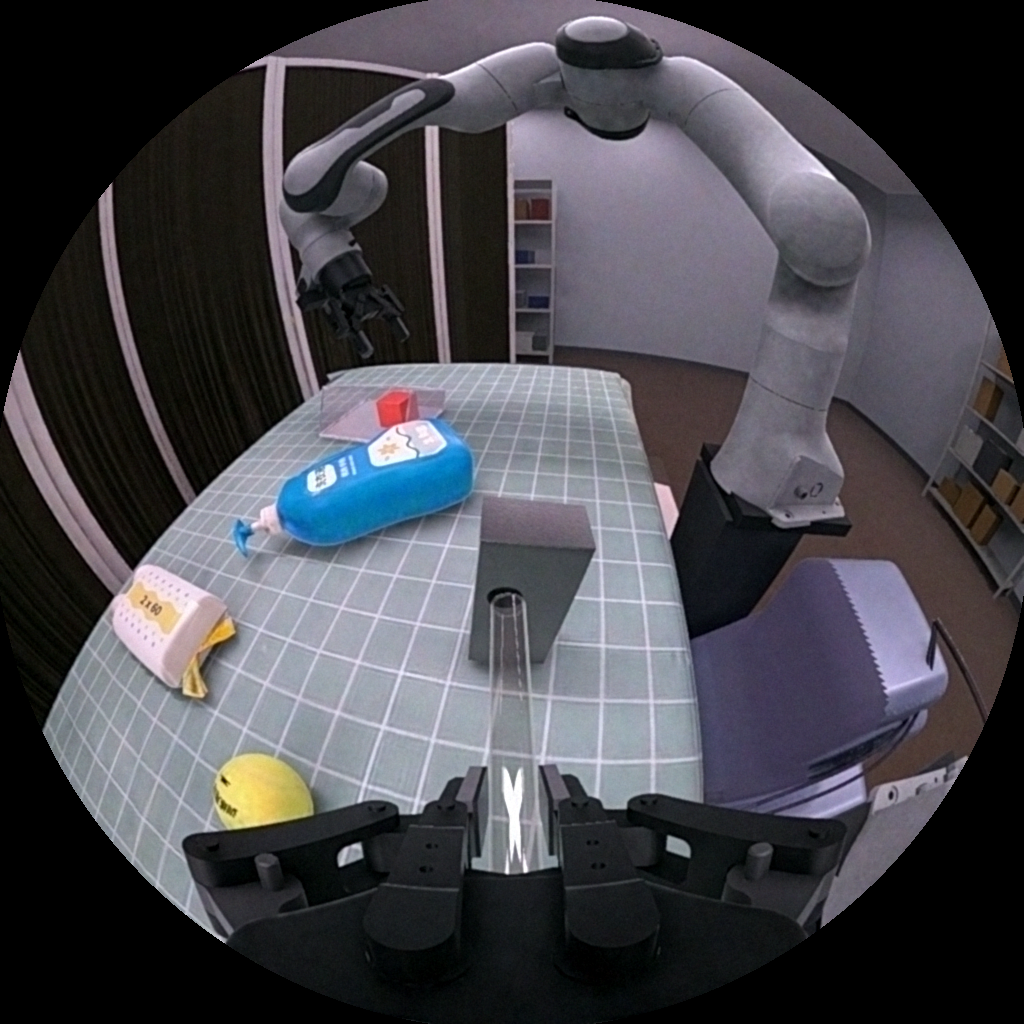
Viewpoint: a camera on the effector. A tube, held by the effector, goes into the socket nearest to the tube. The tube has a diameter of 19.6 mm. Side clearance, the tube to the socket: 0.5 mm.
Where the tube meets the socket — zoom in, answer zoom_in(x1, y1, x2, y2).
zoom_in(400, 580, 580, 760)
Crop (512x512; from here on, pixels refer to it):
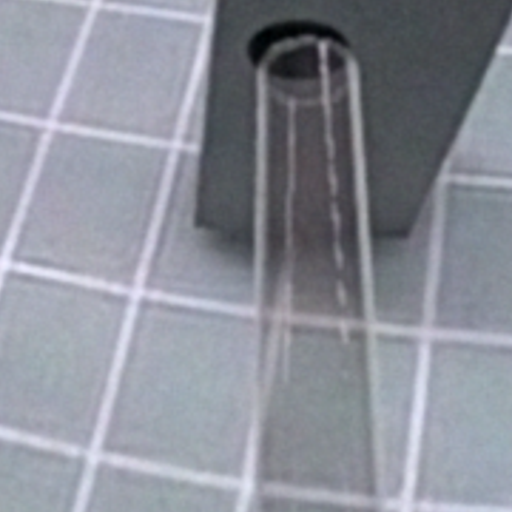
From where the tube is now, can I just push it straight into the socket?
Not yet. Swing the tube's rear end 7° further from the camera, pivoting on its leading end. Move the tube 2 mm to the left. Then guide it straight in.
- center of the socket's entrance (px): (298, 51)
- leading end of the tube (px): (308, 70)
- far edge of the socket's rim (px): (298, 80)
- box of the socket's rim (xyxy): [246, 19, 349, 80]
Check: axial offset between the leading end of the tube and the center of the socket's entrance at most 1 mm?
no
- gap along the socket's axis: 5 mm
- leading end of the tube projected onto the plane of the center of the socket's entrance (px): (308, 51)
